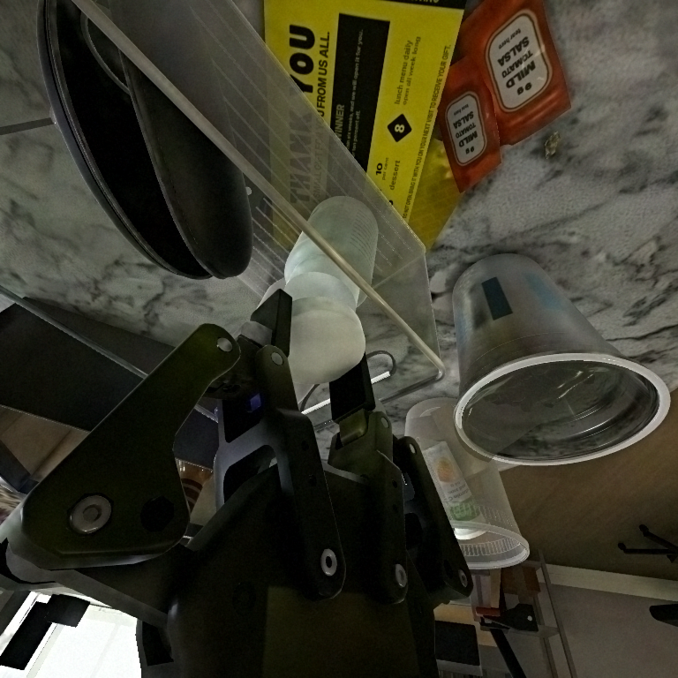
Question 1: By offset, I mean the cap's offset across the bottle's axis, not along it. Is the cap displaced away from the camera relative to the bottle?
No
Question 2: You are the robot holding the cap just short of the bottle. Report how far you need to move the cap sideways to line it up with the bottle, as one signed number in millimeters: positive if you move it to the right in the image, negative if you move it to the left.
-2.4 mm
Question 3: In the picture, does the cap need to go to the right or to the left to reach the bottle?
It needs to go to the left.
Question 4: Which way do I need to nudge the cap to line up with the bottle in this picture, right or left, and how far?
Left, 2.4 mm
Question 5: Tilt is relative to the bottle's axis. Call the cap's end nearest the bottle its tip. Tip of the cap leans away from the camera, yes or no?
Yes
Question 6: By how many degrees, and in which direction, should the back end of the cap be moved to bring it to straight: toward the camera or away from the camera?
5°, away from the camera
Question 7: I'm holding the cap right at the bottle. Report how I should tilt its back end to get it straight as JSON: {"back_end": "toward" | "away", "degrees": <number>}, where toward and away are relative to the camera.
{"back_end": "away", "degrees": 5}
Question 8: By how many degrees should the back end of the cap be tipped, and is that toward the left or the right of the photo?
15°, toward the left.
